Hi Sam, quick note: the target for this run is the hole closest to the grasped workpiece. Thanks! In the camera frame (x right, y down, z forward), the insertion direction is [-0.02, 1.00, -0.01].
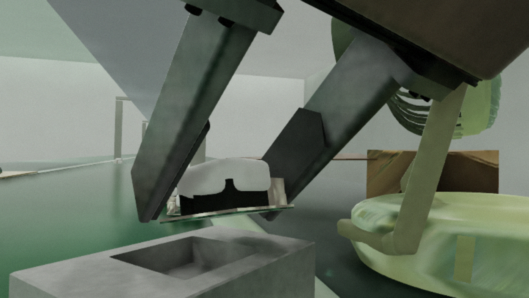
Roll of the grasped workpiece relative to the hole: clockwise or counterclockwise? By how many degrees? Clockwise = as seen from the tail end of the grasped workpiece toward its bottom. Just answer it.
1.4° counterclockwise
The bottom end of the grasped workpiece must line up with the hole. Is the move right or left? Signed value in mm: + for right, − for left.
-15
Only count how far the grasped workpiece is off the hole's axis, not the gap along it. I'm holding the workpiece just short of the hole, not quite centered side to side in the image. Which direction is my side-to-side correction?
Leftward.
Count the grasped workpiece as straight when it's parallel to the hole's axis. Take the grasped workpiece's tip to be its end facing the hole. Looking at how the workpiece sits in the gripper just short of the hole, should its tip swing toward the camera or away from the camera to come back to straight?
Its tip should swing 11.2° away from the camera.
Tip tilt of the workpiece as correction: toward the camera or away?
As correction, the tip should be tilted 11.2° away from the camera.
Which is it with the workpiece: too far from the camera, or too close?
Too far from the camera, 5 mm.
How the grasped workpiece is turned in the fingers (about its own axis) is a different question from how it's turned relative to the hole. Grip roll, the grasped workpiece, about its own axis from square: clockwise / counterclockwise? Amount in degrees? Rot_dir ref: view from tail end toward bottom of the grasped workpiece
19.0° counterclockwise
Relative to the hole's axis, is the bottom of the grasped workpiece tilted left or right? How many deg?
6.7° right
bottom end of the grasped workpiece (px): (231,215)
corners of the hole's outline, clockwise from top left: (108,256), (195,235), (265,249), (184,280)
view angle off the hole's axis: 74.5°
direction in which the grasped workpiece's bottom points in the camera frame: [0.12, 0.98, -0.19]
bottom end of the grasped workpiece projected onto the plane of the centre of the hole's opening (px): (230,248)
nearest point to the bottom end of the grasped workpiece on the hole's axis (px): (192,218)
